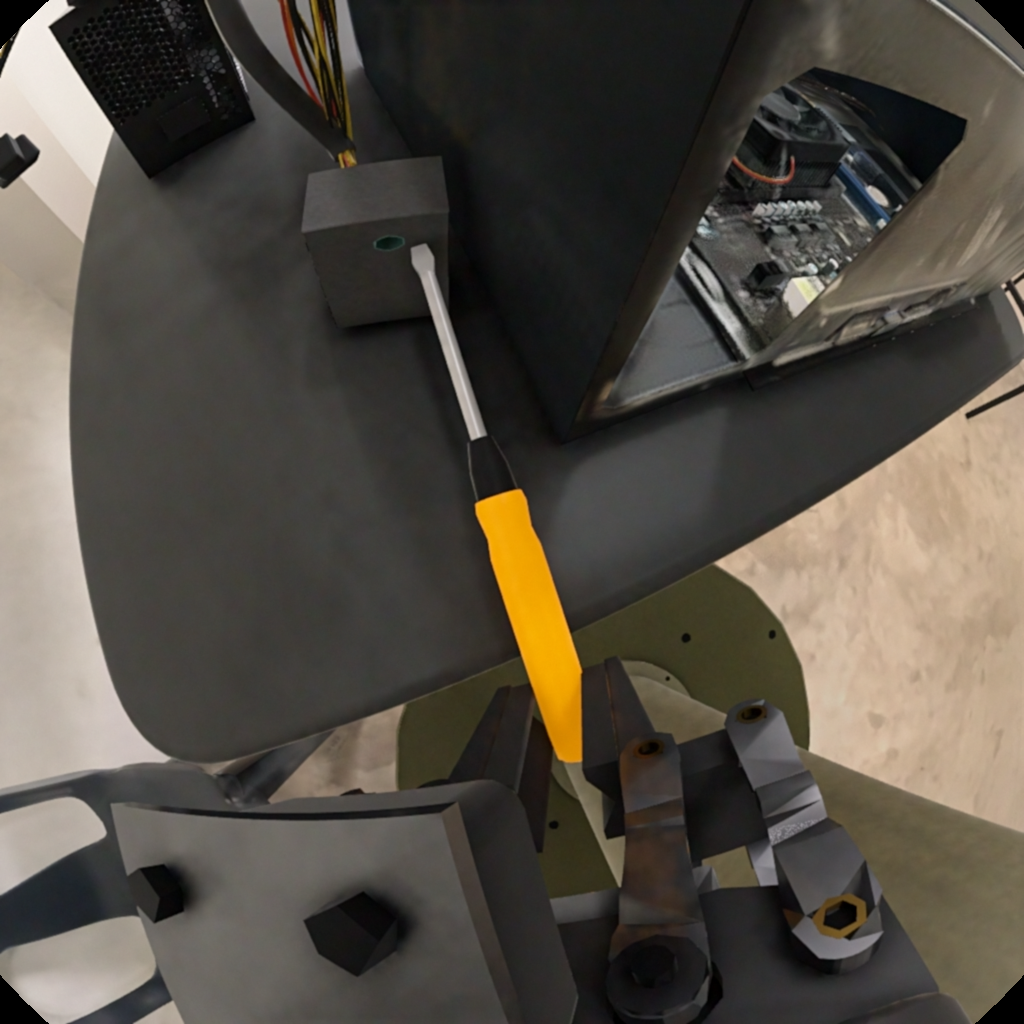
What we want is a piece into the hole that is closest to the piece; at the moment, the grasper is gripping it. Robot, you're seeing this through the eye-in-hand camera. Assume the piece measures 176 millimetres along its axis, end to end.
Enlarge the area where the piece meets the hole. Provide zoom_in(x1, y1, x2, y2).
zoom_in(350, 190, 490, 330)
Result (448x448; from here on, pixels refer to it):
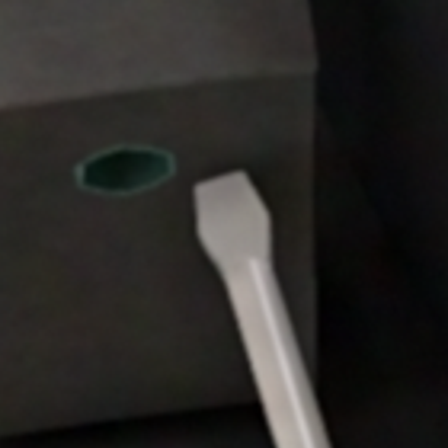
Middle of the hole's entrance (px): [124, 170]
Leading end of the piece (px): [219, 180]
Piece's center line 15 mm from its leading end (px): [253, 287]
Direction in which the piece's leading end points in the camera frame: [-0.31, -0.95, 0.04]
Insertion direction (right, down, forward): [-0.16, -0.97, 0.17]
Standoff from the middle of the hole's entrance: 2 mm
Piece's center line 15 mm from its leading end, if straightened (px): [229, 282]
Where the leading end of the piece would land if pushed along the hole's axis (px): [218, 165]
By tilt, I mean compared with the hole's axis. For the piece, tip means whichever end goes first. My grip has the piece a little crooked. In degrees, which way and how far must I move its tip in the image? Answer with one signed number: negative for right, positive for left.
-9°
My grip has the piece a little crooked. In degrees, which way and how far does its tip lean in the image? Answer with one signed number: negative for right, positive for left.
9°
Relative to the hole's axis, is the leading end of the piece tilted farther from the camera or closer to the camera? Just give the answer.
Closer
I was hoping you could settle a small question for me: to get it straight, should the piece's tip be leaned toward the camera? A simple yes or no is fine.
No
